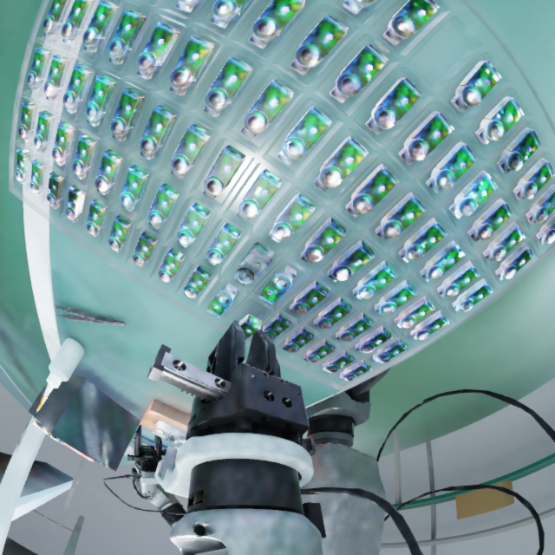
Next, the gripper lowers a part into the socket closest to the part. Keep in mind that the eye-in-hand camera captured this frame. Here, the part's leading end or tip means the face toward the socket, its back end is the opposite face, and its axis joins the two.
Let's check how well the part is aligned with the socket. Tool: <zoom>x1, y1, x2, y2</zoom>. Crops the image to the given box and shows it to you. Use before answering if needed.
<zoom>220, 260, 320, 360</zoom>
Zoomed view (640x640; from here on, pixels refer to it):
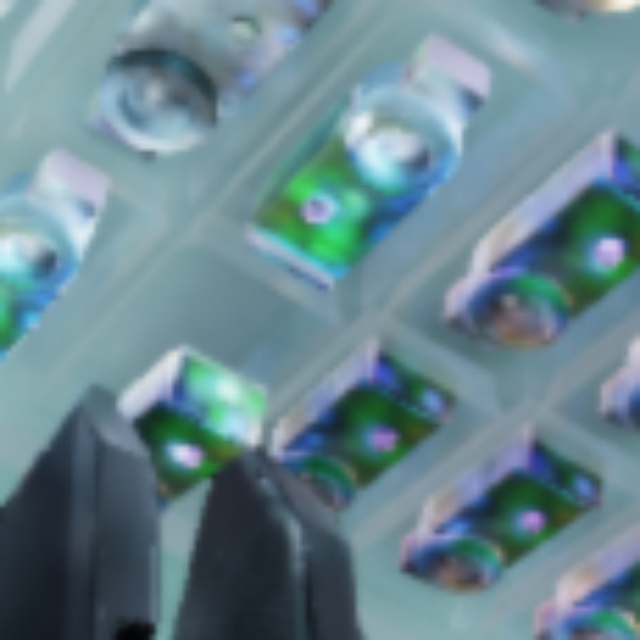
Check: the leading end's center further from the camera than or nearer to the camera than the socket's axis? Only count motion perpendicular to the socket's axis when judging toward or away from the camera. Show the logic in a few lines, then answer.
Leading end at [160, 421], socket at [177, 371]
Gap along the axis ≈ 5.0 mm
Pushed straight in, it lands at [169, 391]
Its miss has a component of 21.5 px further from the camera
Scale that way ≈ 5.22 px/mm
Offset = 21.5 / 5.22 = 4.1 mm
Answer: further
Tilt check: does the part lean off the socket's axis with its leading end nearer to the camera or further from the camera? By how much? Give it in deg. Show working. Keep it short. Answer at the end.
If it were straight, the part would be seen about 51° from end-on
It's seen about 58° from end-on
Its back end leans 58 - 51 = 7° further from the camera, so its leading end points nearer to the camera
Answer: nearer, 7°
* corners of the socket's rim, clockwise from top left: [187, 237], [344, 329], [169, 485], [27, 408]
